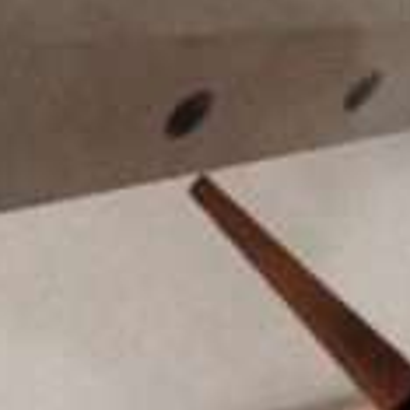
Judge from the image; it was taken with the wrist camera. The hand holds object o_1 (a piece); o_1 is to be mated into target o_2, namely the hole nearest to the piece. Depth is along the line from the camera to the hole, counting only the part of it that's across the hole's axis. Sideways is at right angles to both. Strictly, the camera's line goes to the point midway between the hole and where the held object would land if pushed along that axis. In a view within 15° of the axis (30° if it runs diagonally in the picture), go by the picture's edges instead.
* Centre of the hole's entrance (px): (189, 115)
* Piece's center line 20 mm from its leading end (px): (301, 292)
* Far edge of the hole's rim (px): (198, 125)
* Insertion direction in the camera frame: [-0.63, -0.68, 0.38]

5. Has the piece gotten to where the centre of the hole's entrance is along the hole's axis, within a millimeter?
No
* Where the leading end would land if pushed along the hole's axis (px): (149, 132)
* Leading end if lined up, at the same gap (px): (234, 161)

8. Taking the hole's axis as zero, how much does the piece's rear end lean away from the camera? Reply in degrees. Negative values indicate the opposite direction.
10

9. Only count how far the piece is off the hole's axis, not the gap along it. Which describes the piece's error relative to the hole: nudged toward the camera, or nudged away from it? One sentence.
It's nudged toward the camera.

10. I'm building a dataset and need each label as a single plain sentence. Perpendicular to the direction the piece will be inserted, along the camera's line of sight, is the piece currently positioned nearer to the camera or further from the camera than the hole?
It is positioned nearer to the camera.
